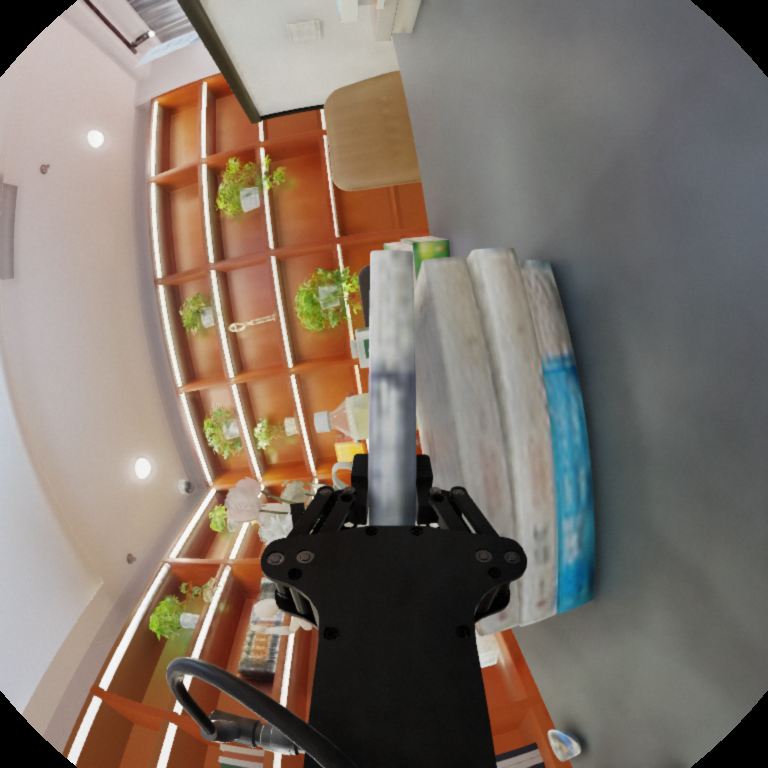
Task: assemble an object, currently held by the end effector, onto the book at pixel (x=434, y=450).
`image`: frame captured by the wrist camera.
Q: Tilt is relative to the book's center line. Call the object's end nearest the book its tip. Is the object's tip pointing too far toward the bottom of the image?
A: Yes

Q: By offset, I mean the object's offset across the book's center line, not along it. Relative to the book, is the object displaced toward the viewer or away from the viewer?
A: Toward the viewer

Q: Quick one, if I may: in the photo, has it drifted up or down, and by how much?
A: Down, 7.6 mm

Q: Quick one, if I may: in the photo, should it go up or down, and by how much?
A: Up, 7.6 mm

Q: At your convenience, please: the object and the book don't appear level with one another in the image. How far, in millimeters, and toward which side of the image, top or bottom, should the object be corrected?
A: Toward the top, 7.6 mm
